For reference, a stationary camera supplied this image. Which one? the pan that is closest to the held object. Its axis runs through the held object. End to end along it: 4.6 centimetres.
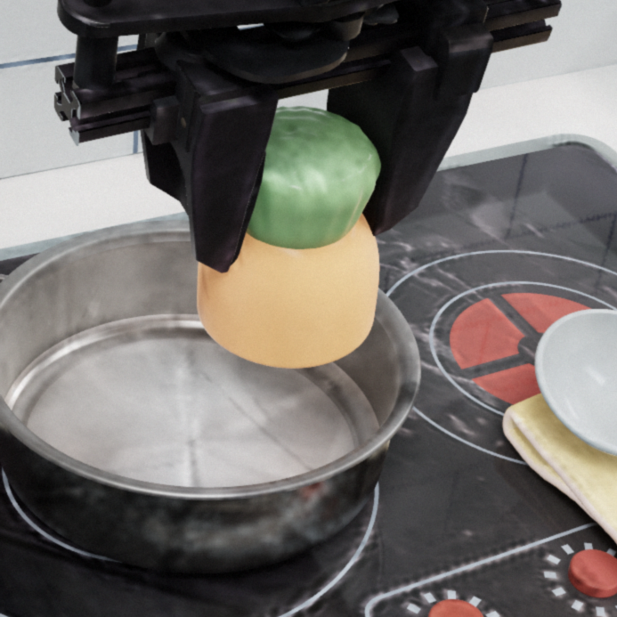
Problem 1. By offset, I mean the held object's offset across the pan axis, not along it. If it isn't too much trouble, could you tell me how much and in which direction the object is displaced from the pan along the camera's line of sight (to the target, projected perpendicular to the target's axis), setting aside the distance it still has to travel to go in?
3 mm toward the camera
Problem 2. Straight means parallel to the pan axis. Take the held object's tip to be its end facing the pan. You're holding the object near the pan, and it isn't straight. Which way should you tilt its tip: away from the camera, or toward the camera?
toward
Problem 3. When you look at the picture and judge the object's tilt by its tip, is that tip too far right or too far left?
The tip is too far right.
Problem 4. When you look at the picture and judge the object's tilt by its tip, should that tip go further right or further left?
The tip should go further left.
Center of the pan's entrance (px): (198, 347)
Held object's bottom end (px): (285, 311)
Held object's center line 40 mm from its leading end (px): (298, 153)
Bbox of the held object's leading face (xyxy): [197, 259, 373, 370]
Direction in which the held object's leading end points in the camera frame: [-0.08, 0.77, 0.63]
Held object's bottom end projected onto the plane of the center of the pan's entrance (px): (279, 365)
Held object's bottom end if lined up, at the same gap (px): (203, 294)
